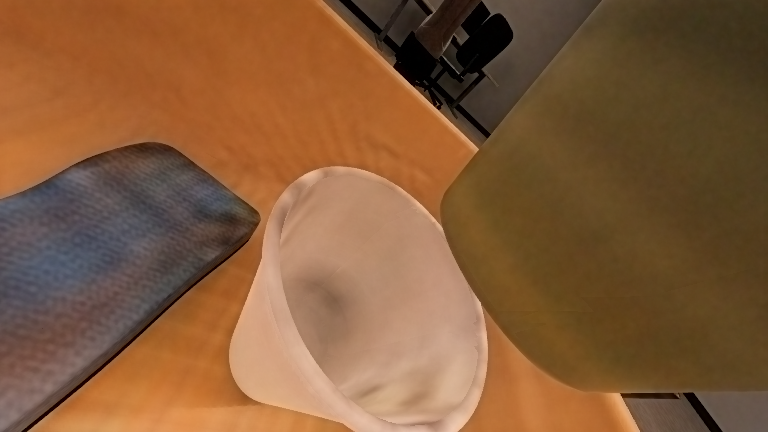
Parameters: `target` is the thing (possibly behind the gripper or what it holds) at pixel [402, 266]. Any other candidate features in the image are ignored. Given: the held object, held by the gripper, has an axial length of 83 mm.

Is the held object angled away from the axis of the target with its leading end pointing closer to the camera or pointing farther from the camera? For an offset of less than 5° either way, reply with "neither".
neither
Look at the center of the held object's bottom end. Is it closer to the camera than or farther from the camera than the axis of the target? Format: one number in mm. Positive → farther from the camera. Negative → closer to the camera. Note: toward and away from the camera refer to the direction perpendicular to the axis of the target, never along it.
3.8
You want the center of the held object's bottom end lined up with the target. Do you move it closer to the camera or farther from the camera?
closer
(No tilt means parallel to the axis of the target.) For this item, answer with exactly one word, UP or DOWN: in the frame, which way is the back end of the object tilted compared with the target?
UP
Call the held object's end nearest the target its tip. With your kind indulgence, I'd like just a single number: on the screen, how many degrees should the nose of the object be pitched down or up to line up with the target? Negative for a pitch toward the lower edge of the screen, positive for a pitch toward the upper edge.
+3°
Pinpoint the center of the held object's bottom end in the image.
(508, 271)
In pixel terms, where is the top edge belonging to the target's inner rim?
(351, 171)
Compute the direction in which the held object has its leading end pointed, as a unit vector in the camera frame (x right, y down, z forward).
[-0.60, 0.60, 0.53]
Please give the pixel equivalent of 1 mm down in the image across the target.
3.0
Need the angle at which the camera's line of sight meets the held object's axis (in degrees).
72°
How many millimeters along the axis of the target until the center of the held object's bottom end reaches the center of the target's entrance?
27.3 mm
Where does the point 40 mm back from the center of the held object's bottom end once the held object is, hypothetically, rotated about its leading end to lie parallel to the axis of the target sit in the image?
(719, 172)
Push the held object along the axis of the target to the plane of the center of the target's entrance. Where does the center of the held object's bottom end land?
(432, 306)
